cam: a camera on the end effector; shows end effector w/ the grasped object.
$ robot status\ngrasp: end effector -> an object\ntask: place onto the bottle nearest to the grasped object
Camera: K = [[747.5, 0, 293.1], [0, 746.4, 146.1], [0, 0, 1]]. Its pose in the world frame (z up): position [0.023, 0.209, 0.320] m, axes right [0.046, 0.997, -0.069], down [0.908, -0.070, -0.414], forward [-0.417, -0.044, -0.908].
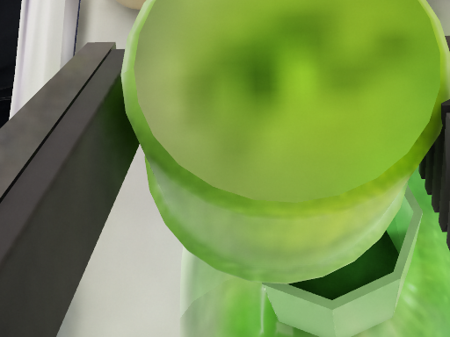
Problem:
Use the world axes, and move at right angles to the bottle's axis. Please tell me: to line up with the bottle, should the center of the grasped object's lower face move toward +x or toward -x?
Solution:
+x

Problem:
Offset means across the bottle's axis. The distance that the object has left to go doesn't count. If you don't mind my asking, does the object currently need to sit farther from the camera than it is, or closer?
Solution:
closer

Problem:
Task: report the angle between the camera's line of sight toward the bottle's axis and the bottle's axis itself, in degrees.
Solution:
19°

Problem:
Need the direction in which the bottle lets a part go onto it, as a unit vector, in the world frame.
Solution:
[0.00, 0.00, -1.00]

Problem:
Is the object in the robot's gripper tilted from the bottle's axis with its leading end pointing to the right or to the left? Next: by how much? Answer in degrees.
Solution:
Left, 3°

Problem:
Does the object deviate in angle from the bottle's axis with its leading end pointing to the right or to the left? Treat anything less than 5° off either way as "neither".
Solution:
neither

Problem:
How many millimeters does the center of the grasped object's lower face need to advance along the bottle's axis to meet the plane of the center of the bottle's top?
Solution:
19.8 mm

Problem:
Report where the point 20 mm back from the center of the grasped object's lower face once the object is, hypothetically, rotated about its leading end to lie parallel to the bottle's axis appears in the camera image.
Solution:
(262, 88)

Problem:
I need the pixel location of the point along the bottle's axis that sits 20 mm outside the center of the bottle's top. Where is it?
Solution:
(324, 168)

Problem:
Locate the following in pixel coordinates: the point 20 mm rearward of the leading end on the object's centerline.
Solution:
(273, 97)

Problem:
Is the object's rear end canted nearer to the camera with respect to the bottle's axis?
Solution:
Yes

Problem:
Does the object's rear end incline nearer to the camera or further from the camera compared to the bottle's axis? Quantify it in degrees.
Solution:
Nearer, 4°

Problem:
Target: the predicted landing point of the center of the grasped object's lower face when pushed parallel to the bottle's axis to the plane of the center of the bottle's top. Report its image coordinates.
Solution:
(288, 203)

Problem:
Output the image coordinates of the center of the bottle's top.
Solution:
(328, 215)

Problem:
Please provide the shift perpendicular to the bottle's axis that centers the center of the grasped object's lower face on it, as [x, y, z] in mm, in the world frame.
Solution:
[2.5, 6.5, 0.0]

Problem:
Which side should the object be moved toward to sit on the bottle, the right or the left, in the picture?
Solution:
right

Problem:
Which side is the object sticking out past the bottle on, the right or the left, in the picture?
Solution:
left

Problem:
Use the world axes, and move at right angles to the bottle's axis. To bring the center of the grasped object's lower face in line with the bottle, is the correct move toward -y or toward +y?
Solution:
+y
